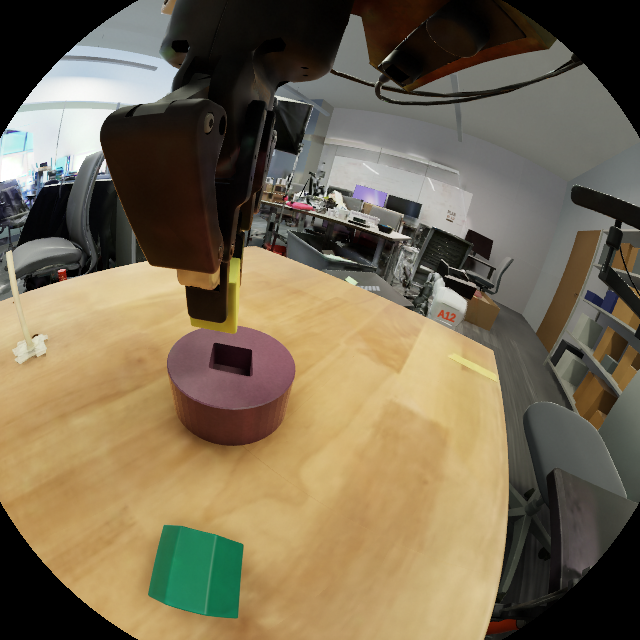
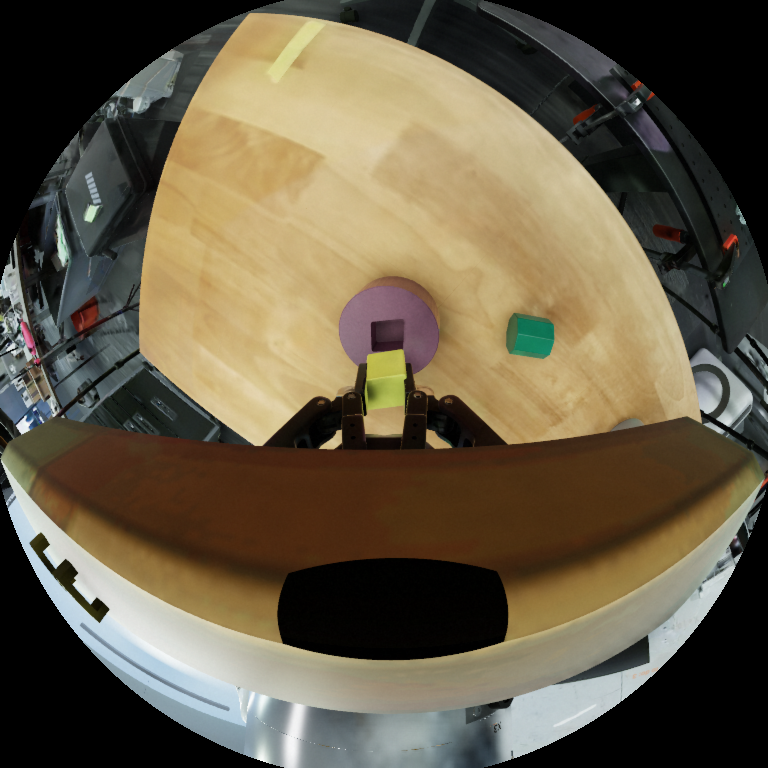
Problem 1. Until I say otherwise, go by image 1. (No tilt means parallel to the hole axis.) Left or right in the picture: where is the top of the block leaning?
Left
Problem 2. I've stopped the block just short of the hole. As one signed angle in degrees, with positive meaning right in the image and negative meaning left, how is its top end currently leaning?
-4.1°
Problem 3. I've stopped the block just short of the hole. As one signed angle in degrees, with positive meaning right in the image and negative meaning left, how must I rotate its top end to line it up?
4.1°
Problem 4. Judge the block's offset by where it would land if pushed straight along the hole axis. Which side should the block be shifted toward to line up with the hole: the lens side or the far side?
the far side
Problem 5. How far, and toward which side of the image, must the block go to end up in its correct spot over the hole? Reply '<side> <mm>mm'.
right 11.6mm
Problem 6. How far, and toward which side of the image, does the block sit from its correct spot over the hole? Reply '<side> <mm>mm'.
left 11.6mm
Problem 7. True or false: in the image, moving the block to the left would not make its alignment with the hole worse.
False
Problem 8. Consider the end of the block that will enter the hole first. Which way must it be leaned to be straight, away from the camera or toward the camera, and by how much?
Toward the camera, 9.8°
